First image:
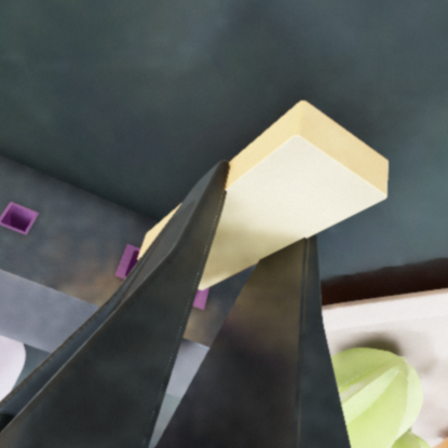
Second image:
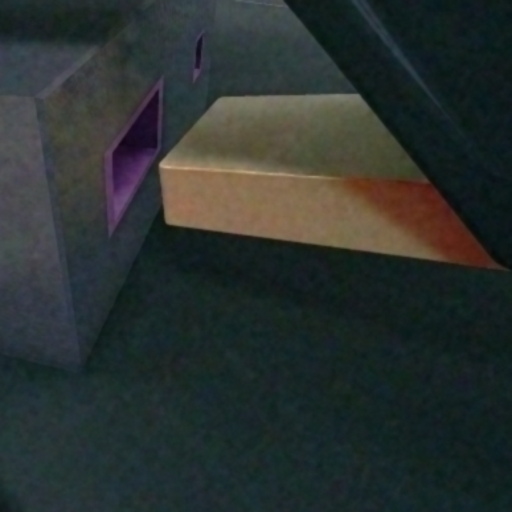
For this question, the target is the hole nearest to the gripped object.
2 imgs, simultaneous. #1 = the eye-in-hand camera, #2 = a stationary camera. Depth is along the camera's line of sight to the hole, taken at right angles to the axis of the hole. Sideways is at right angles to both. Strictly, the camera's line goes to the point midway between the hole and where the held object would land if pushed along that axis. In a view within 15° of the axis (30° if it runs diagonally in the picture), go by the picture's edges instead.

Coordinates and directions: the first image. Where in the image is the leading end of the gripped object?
(173, 262)
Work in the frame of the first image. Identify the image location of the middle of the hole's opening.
(165, 276)
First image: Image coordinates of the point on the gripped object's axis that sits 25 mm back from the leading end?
(213, 236)
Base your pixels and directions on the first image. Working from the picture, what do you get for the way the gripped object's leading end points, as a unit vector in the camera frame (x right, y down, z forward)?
[-0.51, 0.34, 0.79]
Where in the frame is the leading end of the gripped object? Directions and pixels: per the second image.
(192, 157)
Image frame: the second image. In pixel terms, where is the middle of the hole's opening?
(138, 150)
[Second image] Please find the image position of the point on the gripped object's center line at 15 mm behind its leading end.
(291, 162)
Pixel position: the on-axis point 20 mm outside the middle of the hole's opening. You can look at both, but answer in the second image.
(265, 161)
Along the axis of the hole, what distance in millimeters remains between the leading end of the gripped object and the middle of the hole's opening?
9 mm
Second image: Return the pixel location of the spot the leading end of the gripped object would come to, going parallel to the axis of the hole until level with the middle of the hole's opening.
(138, 152)
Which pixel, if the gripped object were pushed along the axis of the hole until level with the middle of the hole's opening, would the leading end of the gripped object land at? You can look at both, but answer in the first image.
(165, 275)
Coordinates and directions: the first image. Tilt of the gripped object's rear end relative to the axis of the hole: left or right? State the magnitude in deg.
right, 12.5 deg
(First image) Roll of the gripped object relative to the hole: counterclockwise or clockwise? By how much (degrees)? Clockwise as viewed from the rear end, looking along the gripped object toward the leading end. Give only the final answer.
counterclockwise, 1.8 deg
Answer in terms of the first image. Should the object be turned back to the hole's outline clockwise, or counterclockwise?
clockwise
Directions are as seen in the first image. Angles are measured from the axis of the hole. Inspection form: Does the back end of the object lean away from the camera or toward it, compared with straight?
The back end leans 5.1° toward the camera.
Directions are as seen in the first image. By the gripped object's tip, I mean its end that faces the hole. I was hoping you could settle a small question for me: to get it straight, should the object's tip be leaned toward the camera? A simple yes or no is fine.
Yes
